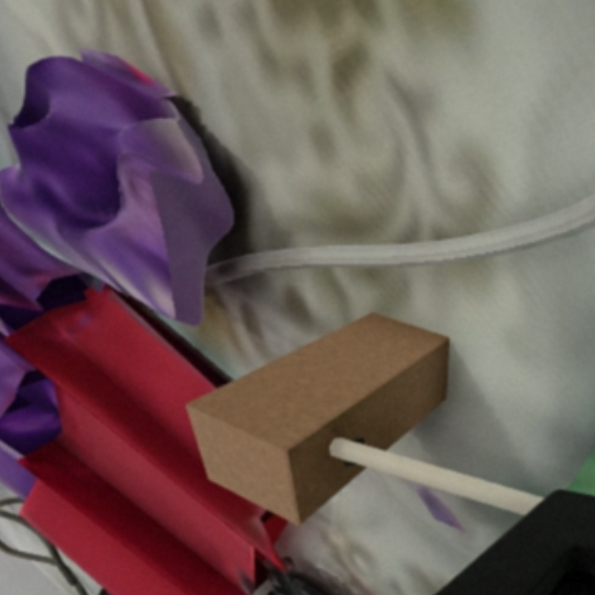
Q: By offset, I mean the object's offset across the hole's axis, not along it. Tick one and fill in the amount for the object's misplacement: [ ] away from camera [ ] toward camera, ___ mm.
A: Toward camera, 9 mm
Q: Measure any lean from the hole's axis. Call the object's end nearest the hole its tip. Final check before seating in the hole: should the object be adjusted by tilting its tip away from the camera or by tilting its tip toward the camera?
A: It should be adjusted by tilting its tip 2° away from the camera.
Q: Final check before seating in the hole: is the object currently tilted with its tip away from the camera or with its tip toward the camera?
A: It is tilted with its tip 2° toward the camera.
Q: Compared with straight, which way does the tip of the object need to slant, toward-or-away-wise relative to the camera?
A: Away from the camera
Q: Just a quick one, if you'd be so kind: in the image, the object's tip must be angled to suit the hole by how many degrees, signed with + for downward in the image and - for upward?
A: -6°
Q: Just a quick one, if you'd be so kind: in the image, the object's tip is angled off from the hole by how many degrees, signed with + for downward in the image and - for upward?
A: +6°
